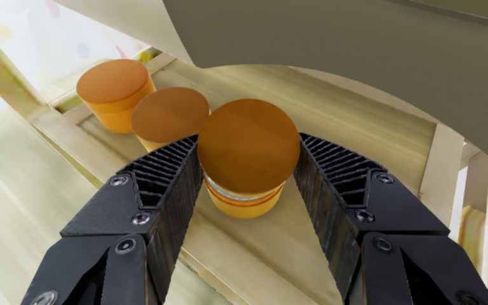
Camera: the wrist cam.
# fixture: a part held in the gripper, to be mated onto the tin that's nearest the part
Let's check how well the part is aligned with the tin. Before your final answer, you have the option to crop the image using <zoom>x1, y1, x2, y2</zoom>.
<zoom>180, 70, 340, 230</zoom>
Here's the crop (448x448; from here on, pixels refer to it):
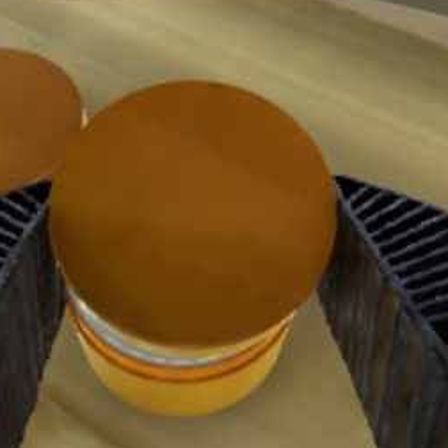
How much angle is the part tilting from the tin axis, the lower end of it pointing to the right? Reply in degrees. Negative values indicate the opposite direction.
1
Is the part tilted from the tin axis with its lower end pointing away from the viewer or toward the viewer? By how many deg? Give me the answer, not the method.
15° away
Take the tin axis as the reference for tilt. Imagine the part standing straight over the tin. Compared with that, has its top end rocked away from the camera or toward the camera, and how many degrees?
Toward the camera, 15 degrees.
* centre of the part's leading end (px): (191, 224)
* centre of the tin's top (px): (181, 254)
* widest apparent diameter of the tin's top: 237 px
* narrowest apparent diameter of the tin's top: 202 px
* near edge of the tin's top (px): (180, 368)
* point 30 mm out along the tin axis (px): (180, 161)
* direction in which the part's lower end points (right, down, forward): [0.02, 0.33, 0.94]
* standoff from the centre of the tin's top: 11.1 mm
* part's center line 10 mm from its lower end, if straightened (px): (192, 193)
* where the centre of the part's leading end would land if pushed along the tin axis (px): (191, 254)
